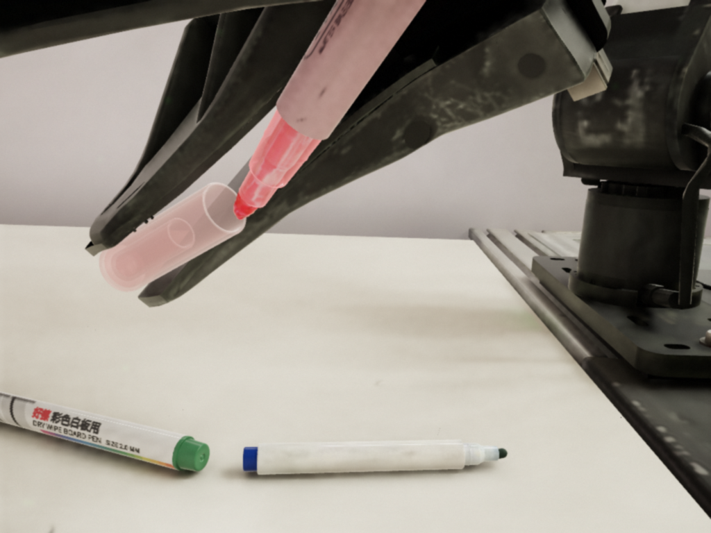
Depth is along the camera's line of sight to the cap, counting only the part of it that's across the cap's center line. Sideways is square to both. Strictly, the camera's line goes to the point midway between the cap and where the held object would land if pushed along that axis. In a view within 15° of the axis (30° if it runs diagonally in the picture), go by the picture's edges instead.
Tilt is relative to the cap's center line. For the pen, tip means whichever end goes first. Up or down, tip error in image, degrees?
Down 22°
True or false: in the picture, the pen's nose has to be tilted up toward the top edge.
True
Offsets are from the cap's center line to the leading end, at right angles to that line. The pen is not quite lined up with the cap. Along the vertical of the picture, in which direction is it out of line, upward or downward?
Downward
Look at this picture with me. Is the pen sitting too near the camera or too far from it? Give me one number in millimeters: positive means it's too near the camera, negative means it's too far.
+7.7 mm
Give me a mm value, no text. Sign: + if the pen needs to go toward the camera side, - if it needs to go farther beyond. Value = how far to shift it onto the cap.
-7.7
